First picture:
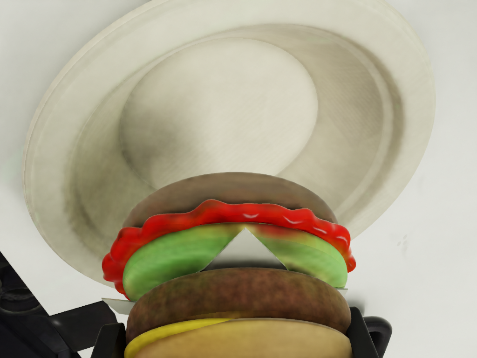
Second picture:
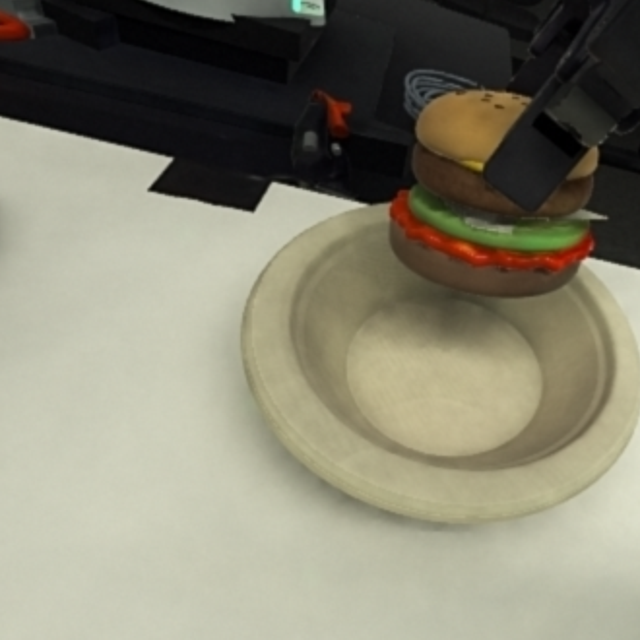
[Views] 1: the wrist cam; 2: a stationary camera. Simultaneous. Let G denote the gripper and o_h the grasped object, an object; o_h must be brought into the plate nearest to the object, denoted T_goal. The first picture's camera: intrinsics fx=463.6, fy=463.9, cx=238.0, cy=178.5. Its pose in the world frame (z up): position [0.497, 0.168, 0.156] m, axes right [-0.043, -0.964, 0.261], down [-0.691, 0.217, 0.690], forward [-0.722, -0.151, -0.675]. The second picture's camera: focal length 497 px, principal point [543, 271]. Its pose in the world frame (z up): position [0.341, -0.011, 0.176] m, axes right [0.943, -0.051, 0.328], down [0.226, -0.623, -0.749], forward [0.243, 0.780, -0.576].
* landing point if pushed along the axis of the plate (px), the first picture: [216, 188]
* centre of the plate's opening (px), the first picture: [250, 181]

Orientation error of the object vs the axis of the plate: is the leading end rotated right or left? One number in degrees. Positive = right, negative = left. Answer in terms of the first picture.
14

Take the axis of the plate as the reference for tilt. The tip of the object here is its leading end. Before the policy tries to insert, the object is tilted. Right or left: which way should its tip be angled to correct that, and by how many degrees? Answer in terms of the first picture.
Left, 14 degrees
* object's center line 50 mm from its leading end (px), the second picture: [505, 133]

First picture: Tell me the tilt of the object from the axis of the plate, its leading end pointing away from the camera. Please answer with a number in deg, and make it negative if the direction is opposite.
-4

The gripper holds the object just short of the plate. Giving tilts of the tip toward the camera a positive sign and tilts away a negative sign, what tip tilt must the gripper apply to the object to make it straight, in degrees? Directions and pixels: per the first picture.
-4°
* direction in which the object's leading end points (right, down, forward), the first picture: [-0.04, -0.80, 0.60]
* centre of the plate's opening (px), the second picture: [469, 317]
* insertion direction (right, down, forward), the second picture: [-0.33, 0.75, 0.58]
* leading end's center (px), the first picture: [229, 230]
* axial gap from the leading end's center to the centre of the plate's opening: 21 mm
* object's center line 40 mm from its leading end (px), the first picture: [233, 344]

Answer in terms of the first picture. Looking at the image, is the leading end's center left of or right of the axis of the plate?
left

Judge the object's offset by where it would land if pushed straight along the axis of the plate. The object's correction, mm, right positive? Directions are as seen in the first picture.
13 mm
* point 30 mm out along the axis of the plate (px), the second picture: [488, 261]
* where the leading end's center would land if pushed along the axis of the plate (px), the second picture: [472, 295]
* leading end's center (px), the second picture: [485, 257]

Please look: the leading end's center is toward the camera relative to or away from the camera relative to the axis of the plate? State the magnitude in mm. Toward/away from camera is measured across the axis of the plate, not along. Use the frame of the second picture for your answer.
away, 14 mm

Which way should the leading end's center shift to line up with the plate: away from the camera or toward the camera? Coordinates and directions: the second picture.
toward

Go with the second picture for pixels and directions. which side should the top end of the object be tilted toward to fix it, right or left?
right
